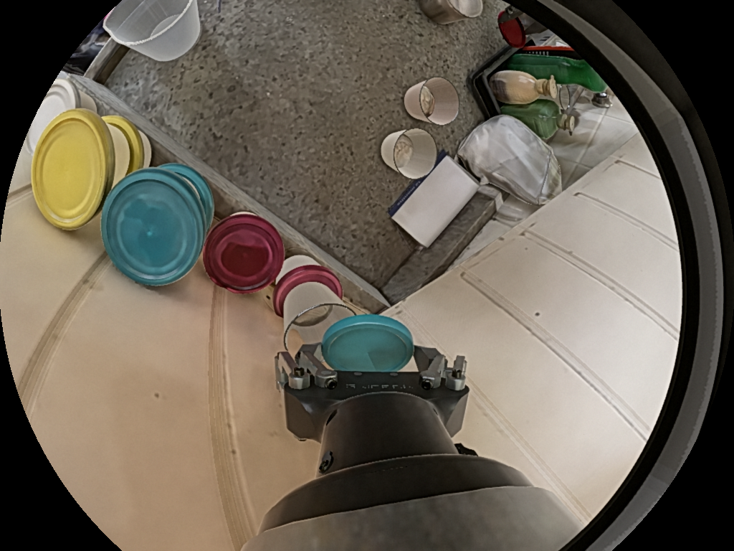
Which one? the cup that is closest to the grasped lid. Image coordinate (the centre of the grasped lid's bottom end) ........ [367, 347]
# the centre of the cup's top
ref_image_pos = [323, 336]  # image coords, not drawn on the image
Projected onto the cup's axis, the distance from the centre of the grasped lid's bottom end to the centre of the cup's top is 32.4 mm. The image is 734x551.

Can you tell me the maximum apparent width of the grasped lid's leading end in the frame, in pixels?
92
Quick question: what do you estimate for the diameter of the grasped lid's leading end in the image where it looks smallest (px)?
58
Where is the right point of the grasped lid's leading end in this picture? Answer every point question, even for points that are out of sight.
[412, 337]
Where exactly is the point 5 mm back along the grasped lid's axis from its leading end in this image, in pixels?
[367, 351]
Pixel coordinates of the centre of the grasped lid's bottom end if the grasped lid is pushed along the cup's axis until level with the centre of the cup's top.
[353, 324]
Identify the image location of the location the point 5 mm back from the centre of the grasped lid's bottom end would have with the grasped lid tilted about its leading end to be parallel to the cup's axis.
[370, 350]
